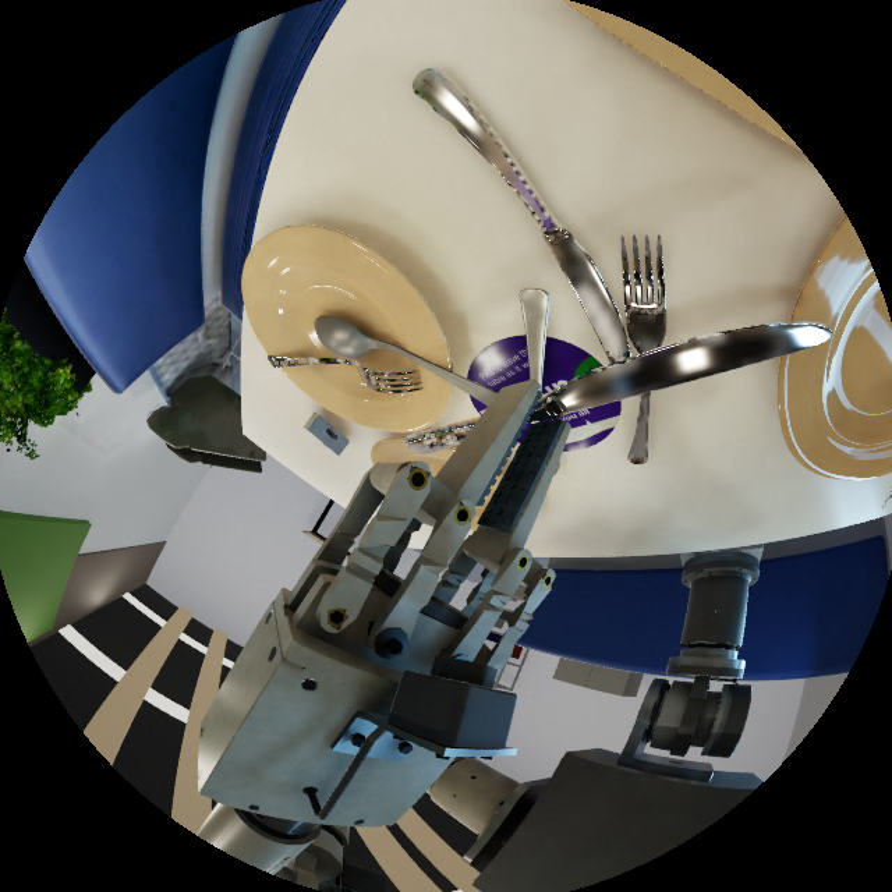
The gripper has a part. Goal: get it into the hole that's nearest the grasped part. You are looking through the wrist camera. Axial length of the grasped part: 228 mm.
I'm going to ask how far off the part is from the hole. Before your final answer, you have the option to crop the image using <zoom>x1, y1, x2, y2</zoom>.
<zoom>260, 330, 480, 550</zoom>
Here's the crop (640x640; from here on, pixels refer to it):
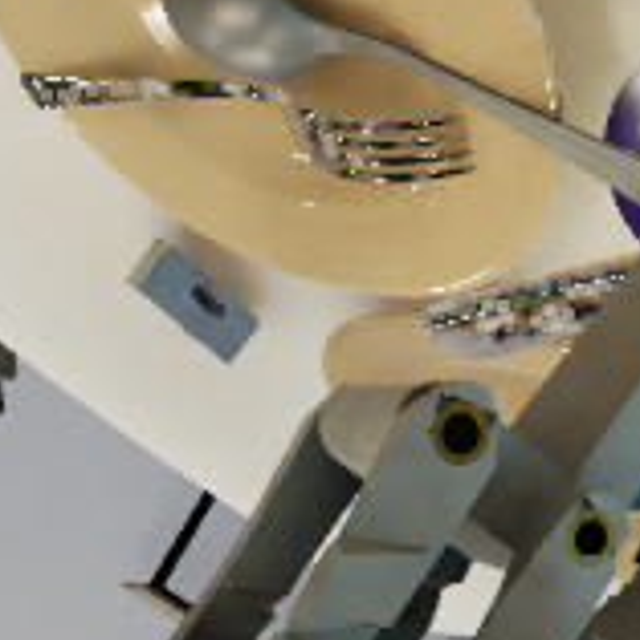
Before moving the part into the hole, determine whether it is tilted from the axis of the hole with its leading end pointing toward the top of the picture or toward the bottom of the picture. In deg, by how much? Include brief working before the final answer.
Leading end at [440, 339]
50 mm back along its center line: [581, 297]
If it were straight, that would be at [565, 372]
The difference has a component of 71.9 px toward the top of the picture
At about 5.26 px/mm, that's 71.9 / 5.26 = 13.7 mm
Its rear end leans asin(13.7 / 50) = 16° that way, so its leading end points toward the bottom of the picture
Final answer: Down, 16 degrees
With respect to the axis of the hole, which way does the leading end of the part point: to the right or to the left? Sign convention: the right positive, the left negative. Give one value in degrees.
-6
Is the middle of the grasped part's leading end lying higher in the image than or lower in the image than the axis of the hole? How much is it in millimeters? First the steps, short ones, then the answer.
Leading end at [440, 339], hole at [208, 302]
Gap along the axis ≈ 231.6 mm
Pushed straight in, it lands at [206, 277]
Its miss has a component of 25.3 px toward the top of the picture
Scale that way ≈ 2.18 px/mm
Offset = 25.3 / 2.18 = 11.6 mm
Final answer: Higher, 11.6 mm
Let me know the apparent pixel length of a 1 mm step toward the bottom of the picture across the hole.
2.2
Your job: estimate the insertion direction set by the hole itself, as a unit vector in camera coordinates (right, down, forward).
[-0.56, -0.12, 0.82]
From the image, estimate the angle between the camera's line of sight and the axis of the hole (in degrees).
14 degrees
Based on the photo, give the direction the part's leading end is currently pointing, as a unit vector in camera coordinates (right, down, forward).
[-0.61, 0.16, 0.77]
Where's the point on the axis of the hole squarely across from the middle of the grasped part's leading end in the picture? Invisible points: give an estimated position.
[443, 388]
